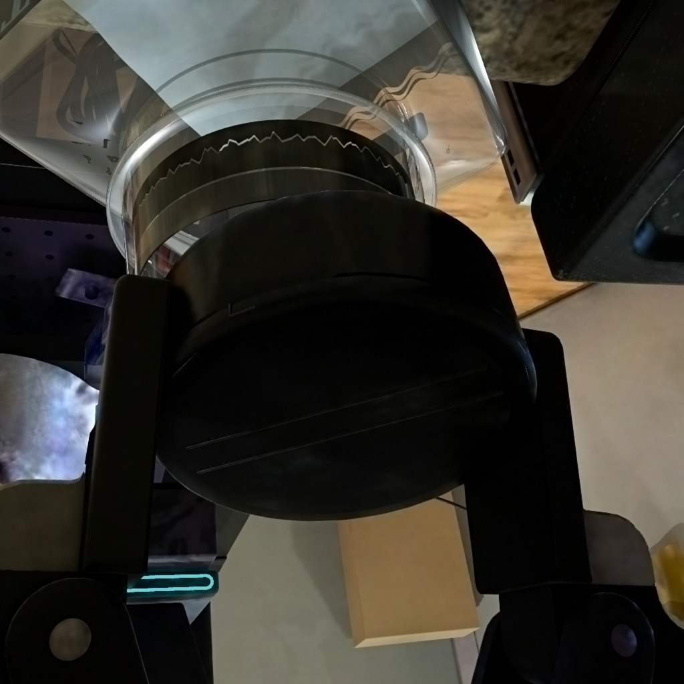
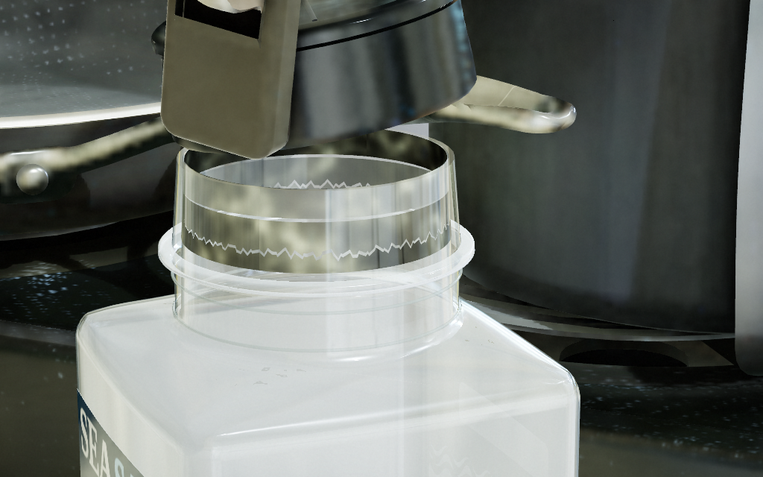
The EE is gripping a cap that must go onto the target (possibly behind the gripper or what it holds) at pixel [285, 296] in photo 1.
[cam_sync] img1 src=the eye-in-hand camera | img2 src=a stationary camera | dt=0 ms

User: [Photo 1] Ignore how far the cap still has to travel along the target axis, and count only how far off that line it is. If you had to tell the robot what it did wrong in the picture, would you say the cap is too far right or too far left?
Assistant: I'd say it's too far right.

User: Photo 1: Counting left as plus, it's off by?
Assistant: -6.7 mm

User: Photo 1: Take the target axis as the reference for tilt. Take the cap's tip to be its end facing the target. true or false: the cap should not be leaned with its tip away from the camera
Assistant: true

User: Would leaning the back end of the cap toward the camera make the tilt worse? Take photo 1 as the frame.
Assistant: Yes
